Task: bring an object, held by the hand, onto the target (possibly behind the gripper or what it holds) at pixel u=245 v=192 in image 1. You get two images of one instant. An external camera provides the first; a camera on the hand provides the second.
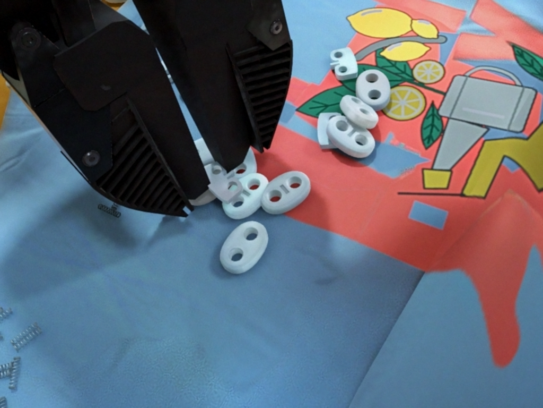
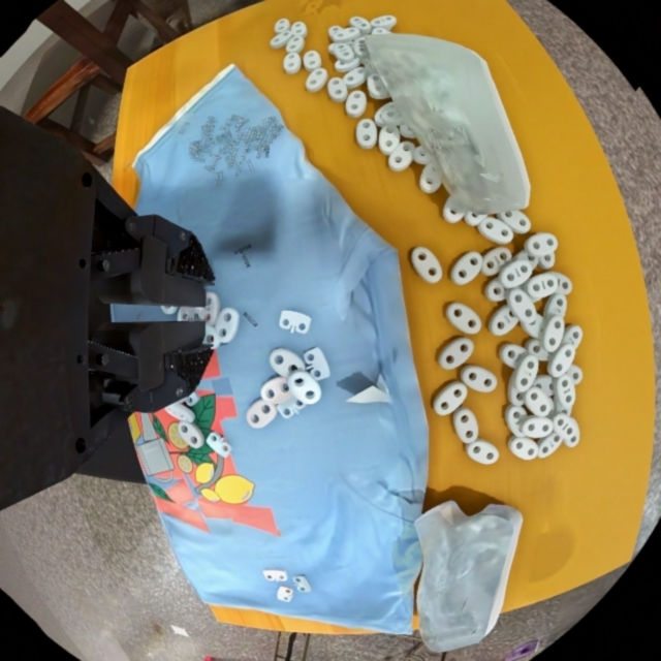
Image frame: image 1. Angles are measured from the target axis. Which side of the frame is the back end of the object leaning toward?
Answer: Right

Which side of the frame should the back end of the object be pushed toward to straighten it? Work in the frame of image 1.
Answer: Left

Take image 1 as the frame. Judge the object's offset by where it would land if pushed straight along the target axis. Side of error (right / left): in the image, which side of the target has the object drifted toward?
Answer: Left

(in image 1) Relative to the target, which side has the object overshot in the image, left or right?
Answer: Left

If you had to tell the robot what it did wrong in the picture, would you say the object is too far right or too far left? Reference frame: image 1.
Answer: I'd say it's too far left.

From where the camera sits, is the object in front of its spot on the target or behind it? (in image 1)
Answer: behind

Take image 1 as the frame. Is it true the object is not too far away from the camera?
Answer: No

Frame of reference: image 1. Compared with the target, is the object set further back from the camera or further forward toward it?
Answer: Further back

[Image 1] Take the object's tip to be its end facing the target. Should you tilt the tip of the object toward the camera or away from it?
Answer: toward

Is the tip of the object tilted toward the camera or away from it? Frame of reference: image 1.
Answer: away

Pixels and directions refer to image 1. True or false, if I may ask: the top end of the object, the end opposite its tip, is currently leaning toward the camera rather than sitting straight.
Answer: True
